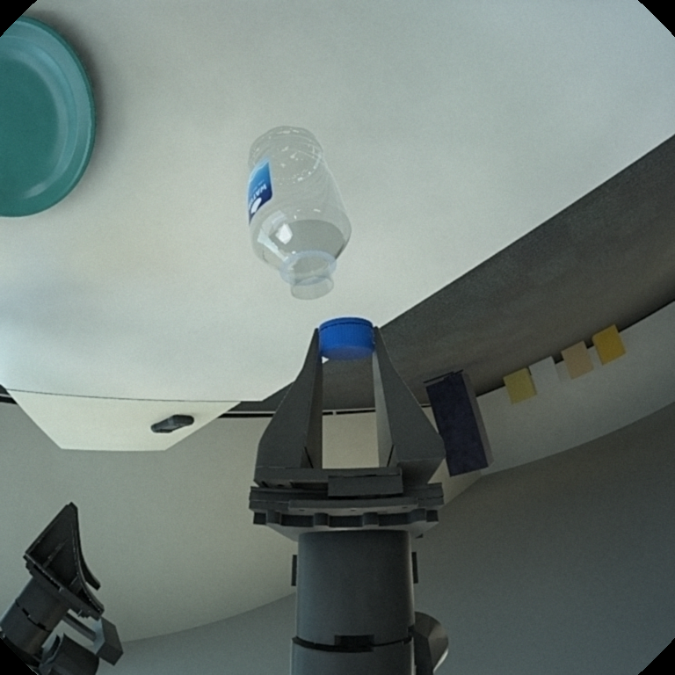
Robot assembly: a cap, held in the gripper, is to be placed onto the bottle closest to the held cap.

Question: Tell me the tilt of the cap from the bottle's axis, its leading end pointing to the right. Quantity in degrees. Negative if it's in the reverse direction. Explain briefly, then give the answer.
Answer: Leading end at (345, 327)
10 mm back along its center line: (346, 344)
If it were straight, that would be at (349, 343)
The difference has a component of 3.1 px to the left
At about 1.86 px/mm, that's 3.1 / 1.86 = 1.7 mm
Its tail end leans asin(1.7 / 10) = 10° that way, so its leading end points to the right
=> 10
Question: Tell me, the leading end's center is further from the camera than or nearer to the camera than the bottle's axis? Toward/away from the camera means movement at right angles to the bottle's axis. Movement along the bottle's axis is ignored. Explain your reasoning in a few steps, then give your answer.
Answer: Leading end at (345, 327), bottle at (312, 288)
Gap along the axis ≈ 19.9 mm
Pushed straight on, it lands at (338, 296)
Its miss has a component of 14.2 px further from the camera
Scale that way ≈ 0.92 px/mm
Offset = 14.2 / 0.92 = 15.4 mm
=> further
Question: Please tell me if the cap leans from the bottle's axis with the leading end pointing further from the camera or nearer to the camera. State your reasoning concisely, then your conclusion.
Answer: If it were straight, the cap would be seen about 66° from end-on
It's seen about 69° from end-on
Its tail end leans 69 - 66 = 3° further from the camera, so its leading end points nearer to the camera
=> nearer
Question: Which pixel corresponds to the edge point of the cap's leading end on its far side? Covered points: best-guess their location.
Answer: (347, 336)
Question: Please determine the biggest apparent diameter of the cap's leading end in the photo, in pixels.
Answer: 55 px
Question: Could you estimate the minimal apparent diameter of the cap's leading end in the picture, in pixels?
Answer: 20 px
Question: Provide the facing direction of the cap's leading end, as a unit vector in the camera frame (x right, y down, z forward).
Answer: [-0.05, -0.94, 0.33]
